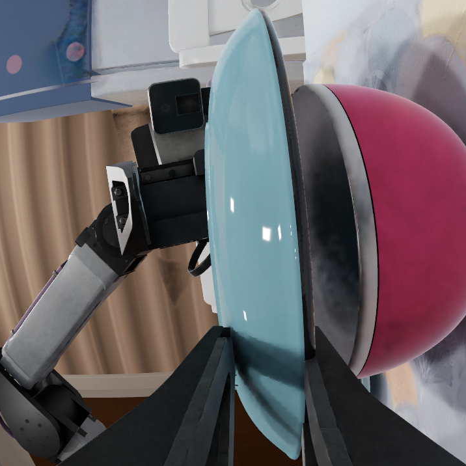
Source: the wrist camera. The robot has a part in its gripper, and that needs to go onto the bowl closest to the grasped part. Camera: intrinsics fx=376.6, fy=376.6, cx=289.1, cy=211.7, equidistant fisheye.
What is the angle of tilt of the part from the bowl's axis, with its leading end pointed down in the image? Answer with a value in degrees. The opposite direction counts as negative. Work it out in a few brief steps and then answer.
Leading end at (265, 234)
20 mm back along its center line: (218, 238)
If it were straight, that would be at (218, 239)
The difference has a component of 0.6 px up in the image
At about 2.39 px/mm, that's 0.6 / 2.39 = 0.3 mm
Its rear end leans asin(0.3 / 20) = 1° that way, so its leading end points down in the image
So: 1
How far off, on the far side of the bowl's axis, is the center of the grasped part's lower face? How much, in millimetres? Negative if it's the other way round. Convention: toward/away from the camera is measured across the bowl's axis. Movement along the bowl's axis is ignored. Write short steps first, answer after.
Leading end at (265, 234), bowl at (306, 235)
Gap along the axis ≈ 16.4 mm
Pushed straight on, it lands at (303, 231)
Its miss has a component of 2.8 px away from the camera
Scale that way ≈ 0.5 px/mm
Offset = 2.8 / 0.5 = 5.6 mm
So: 5.6
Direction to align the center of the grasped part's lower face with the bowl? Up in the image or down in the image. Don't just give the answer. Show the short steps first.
Leading end at (265, 234), bowl at (306, 235)
Gap along the axis ≈ 16.4 mm
Pushed straight on, it lands at (303, 231)
Its miss has a component of 4.5 px up in the image
Scale that way ≈ 2.37 px/mm
Offset = 4.5 / 2.37 = 1.9 mm
So: down
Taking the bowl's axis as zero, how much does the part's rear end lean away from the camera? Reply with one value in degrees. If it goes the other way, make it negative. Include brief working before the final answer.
If it were straight, the part would be seen about 84° from end-on
It's seen about 85° from end-on
Its rear end leans 85 - 84 = 1° away from the camera, so its leading end points towards the camera
So: 1
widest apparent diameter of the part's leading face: 451 px
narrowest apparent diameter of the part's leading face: 58 px
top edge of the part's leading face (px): (251, 41)
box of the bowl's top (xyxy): [280, 84, 359, 382]
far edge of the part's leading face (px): (253, 236)
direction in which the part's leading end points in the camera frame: [0.98, -0.08, 0.16]
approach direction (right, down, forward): [0.98, -0.09, 0.18]
